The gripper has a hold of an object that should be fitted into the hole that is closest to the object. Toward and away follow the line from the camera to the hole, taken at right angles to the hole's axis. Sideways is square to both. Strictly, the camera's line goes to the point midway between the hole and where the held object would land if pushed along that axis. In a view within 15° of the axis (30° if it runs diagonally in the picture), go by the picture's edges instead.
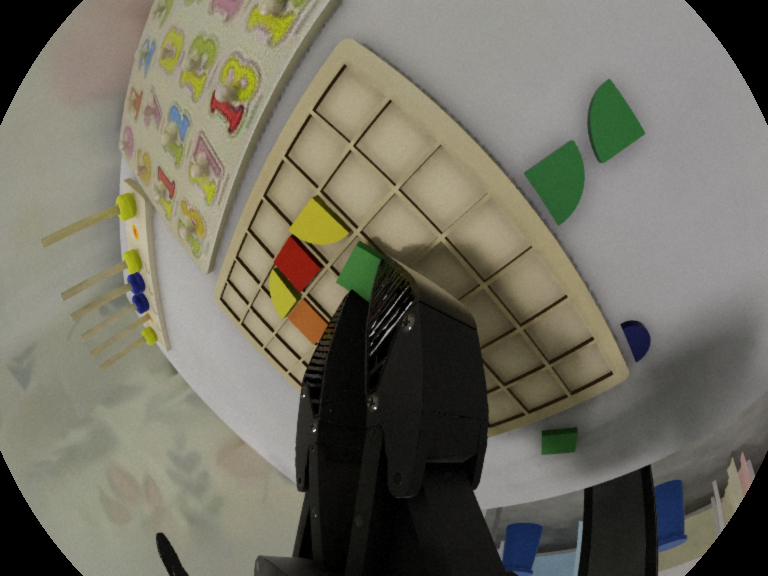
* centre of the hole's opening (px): [360, 270]
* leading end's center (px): [371, 273]
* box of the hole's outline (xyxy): [329, 234, 396, 303]
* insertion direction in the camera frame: [0.39, -0.45, 0.80]
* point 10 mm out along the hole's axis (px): [351, 278]
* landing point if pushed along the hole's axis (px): [376, 268]

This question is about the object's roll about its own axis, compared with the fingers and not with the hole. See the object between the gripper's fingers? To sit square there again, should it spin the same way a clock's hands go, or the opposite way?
It should spin the same way as a clock's hands, by 10°.

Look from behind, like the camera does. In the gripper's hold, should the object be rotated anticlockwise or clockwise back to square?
It should be rotated clockwise by 10 degrees.

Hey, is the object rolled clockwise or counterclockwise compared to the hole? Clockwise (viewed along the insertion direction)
counterclockwise

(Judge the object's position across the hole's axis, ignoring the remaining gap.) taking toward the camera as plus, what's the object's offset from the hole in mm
+8.2 mm

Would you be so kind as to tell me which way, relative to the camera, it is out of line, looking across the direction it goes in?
Toward the camera

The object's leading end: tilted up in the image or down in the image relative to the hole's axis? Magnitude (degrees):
11° up

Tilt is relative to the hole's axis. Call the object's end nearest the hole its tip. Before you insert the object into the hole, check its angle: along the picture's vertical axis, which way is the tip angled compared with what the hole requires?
Up
